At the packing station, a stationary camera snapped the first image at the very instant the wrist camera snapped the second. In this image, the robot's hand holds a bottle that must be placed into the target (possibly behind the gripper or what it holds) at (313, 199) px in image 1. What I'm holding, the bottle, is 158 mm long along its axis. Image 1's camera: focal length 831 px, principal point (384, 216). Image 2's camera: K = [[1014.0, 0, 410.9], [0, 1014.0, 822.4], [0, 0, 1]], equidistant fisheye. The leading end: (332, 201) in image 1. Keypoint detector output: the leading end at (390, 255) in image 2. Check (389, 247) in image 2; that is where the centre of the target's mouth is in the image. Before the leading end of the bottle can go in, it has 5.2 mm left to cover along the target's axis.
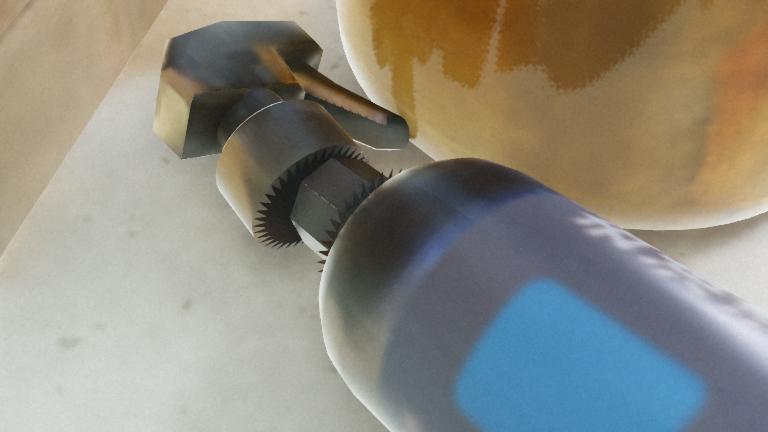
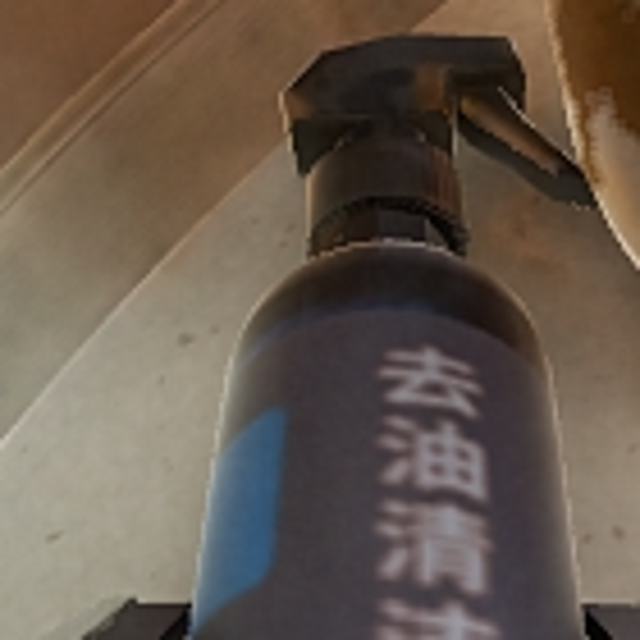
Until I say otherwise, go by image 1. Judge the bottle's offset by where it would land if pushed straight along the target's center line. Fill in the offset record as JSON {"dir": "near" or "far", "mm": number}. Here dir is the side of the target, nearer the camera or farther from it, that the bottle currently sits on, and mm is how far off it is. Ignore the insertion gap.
{"dir": "near", "mm": 3.0}

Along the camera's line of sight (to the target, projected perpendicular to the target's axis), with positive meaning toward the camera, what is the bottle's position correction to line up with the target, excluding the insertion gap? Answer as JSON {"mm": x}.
{"mm": -3.0}

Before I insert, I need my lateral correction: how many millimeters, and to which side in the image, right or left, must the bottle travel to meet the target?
2.8 mm, left

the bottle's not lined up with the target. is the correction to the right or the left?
to the left

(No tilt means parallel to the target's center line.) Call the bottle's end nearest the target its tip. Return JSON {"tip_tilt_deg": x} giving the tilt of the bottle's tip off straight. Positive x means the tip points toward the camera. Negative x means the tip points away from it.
{"tip_tilt_deg": -14}

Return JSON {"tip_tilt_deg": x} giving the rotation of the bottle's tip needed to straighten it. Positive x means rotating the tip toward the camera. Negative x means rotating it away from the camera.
{"tip_tilt_deg": 14}

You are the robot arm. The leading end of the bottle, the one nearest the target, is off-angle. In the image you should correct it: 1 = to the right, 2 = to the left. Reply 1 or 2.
1

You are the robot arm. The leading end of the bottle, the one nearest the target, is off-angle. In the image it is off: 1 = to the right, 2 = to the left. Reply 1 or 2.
2
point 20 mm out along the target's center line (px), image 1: (367, 264)
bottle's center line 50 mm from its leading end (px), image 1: (501, 331)
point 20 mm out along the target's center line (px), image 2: (394, 333)
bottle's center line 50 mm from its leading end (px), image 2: (387, 449)
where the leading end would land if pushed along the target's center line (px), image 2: (388, 233)
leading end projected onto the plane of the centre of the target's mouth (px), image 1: (319, 185)
